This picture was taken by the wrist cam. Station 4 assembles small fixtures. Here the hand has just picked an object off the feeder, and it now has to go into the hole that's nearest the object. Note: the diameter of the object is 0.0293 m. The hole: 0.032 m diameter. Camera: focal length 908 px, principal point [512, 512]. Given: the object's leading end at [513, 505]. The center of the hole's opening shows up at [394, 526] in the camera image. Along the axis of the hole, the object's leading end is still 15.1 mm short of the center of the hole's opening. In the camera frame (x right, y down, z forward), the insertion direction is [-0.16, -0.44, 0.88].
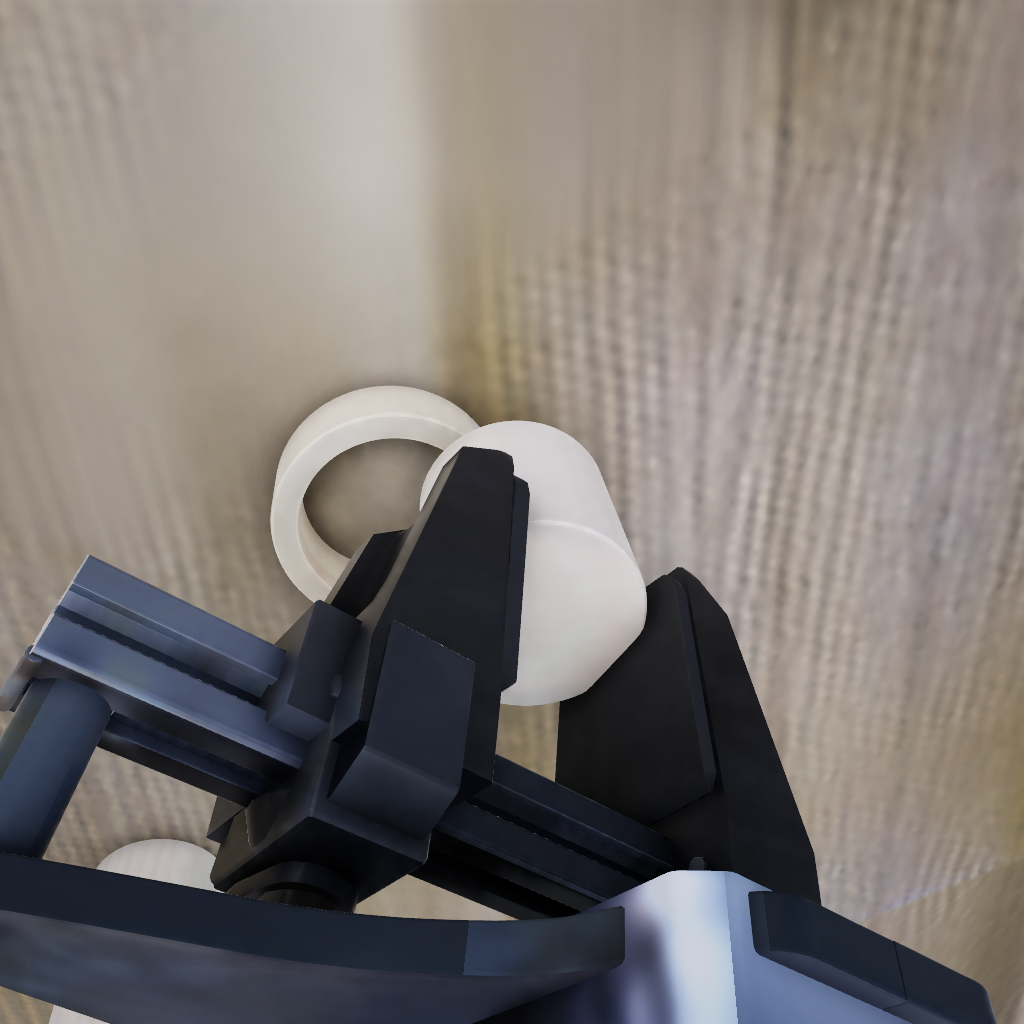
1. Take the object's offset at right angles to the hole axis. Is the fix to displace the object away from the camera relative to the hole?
Yes
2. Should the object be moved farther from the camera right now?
Yes
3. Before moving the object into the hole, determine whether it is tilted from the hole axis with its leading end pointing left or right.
Right
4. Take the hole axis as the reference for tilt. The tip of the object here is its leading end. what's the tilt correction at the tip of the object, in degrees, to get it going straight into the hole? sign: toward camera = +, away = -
-2°
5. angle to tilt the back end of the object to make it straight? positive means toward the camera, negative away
+2°
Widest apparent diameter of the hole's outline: 190 px
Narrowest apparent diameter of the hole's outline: 167 px
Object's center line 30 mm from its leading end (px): [535, 616]
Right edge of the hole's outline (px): [486, 505]
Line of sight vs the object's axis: 29°
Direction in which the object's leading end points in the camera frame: [-0.10, -0.48, 0.87]
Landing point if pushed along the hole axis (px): [498, 467]
